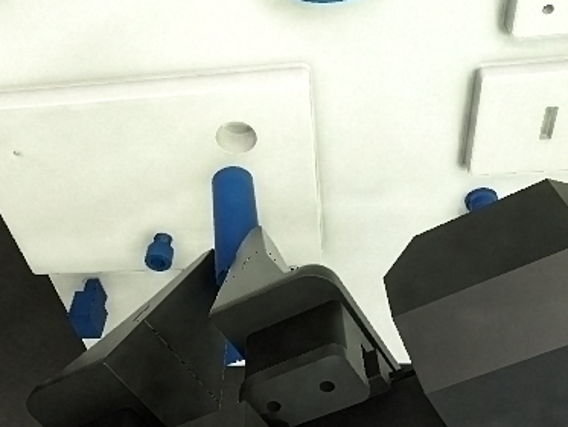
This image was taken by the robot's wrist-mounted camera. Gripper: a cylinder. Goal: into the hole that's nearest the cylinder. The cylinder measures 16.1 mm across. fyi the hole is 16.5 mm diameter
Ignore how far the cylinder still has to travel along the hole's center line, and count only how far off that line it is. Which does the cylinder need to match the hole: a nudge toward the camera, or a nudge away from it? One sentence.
It needs a nudge toward the camera.

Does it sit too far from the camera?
Yes.

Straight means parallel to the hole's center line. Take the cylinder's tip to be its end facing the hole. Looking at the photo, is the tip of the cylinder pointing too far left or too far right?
It's pointing too far left.

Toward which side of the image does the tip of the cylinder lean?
Left

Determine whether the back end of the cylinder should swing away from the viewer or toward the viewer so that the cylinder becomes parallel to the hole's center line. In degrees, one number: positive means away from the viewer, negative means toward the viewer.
1

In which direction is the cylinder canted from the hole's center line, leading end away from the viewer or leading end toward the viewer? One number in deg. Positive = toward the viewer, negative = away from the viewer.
-1

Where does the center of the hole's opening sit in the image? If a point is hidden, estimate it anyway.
[236, 138]

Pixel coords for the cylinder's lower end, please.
[232, 181]

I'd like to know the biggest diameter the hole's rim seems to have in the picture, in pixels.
41 px

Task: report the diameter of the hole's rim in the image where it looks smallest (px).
32 px

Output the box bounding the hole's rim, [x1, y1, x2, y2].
[216, 122, 256, 153]

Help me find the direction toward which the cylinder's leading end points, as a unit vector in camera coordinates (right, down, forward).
[-0.06, -0.64, 0.76]

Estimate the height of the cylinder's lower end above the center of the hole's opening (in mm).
20.8 mm

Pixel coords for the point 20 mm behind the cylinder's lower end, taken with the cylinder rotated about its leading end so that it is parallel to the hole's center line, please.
[228, 218]

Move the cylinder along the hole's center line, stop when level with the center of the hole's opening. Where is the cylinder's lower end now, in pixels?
[236, 147]
